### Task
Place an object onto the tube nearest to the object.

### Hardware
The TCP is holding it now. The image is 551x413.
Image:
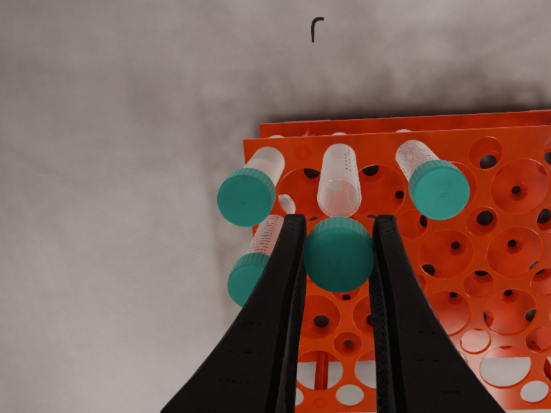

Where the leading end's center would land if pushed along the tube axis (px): (339, 216)
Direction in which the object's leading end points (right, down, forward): [0.04, -0.24, 0.97]
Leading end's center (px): (339, 248)
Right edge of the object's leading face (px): (373, 248)
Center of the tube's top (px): (339, 198)
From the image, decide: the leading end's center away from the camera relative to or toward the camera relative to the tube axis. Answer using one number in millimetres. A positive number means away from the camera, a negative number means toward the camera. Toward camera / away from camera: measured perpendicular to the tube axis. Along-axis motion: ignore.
7.2
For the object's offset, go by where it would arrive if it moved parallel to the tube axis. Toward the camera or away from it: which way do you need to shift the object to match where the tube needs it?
Toward
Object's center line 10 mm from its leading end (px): (338, 260)
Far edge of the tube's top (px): (339, 219)
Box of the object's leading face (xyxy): [305, 215, 373, 279]
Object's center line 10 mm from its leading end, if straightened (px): (339, 262)
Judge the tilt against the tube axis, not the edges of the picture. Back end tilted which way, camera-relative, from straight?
Toward the camera.
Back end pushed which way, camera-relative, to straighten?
Away from the camera.
